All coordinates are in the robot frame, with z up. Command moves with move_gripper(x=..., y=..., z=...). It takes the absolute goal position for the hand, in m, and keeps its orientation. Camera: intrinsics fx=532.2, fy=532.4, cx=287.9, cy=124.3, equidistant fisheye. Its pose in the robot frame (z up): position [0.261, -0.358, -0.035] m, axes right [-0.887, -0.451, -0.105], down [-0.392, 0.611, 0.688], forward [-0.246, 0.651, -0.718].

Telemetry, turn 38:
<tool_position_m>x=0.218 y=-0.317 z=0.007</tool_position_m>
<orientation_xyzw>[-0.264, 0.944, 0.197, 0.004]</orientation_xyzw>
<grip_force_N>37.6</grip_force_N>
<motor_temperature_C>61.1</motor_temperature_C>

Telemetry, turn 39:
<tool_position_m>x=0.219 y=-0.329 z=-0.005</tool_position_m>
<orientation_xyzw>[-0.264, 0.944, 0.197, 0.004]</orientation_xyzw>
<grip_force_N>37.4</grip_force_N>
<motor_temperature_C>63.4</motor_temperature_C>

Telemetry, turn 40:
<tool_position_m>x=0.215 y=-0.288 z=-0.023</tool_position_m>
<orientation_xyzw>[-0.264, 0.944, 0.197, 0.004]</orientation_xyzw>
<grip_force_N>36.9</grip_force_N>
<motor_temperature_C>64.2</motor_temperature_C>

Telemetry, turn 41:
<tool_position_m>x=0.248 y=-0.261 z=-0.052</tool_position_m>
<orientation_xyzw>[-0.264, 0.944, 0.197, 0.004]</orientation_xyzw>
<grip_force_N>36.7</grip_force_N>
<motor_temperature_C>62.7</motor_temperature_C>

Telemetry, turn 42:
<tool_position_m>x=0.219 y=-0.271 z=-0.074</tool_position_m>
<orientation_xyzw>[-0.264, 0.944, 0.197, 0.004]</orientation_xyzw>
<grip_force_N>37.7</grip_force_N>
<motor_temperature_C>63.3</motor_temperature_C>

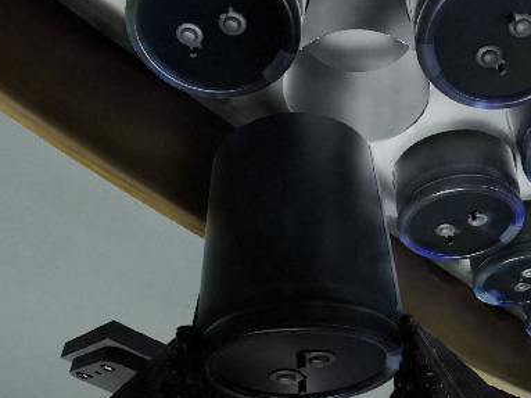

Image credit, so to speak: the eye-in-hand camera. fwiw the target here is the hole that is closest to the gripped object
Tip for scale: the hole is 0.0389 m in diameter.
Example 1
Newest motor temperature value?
63.3 C

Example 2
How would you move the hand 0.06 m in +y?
move_gripper(x=0.219, y=-0.211, z=-0.074)
